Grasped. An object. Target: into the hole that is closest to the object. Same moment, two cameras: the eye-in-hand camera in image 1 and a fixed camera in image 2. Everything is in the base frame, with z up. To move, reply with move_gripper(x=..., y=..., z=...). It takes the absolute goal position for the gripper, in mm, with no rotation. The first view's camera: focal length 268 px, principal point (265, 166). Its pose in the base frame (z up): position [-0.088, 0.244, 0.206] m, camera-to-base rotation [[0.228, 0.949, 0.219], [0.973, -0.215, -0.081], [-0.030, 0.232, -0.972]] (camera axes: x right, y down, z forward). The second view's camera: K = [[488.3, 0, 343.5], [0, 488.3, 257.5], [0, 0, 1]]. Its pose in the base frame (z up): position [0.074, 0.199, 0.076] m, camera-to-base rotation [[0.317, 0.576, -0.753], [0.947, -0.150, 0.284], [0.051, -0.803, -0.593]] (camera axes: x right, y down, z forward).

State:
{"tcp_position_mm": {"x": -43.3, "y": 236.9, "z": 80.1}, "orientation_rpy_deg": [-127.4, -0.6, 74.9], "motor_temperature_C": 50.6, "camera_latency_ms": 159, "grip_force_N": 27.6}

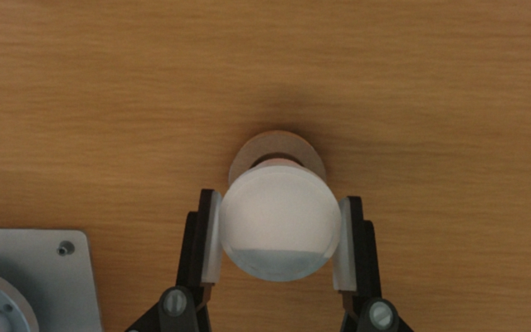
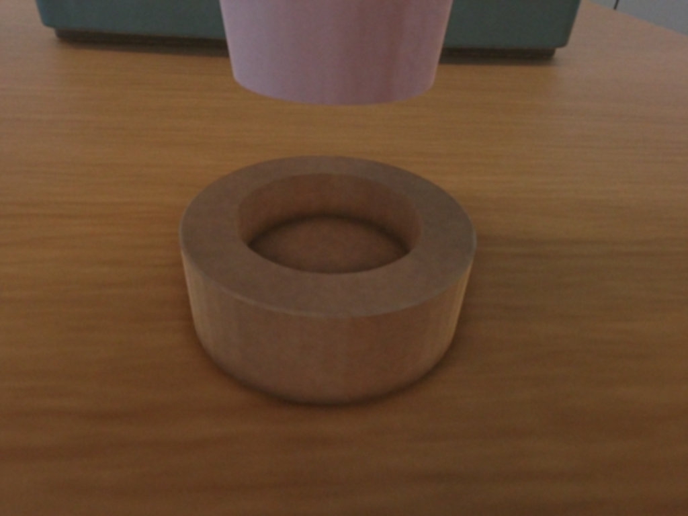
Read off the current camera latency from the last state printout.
159 ms
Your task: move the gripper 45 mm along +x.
move_gripper(x=1.7, y=236.9, z=80.1)
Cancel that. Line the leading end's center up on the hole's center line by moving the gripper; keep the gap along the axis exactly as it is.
move_gripper(x=-39.1, y=235.8, z=80.1)
